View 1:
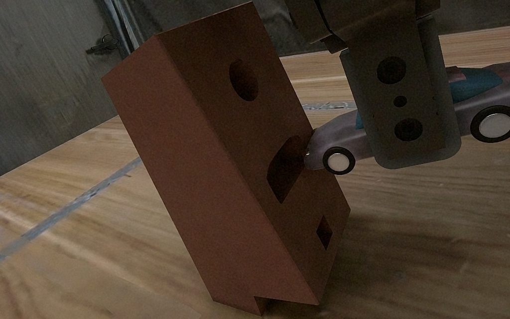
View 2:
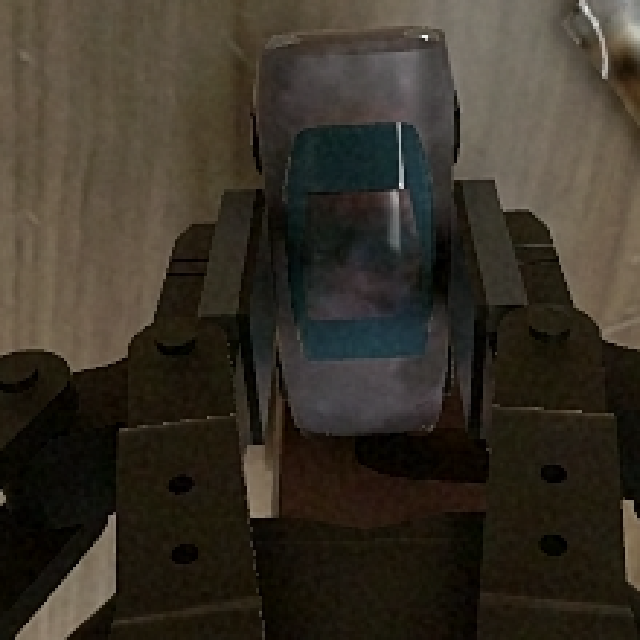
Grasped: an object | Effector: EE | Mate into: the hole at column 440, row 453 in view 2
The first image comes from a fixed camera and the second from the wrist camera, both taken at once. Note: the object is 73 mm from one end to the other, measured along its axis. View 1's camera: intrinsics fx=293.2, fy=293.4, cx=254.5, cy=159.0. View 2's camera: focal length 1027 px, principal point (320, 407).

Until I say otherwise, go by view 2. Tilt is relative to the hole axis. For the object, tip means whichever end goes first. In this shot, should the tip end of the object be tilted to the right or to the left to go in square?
It should be tilted to the left.
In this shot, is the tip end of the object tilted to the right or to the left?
It's tilted to the right.
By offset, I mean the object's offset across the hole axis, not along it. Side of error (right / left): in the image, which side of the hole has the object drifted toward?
Left
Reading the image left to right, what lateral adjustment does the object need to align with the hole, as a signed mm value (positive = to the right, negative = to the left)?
+14 mm
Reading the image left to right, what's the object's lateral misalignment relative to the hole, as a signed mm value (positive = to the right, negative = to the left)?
-14 mm
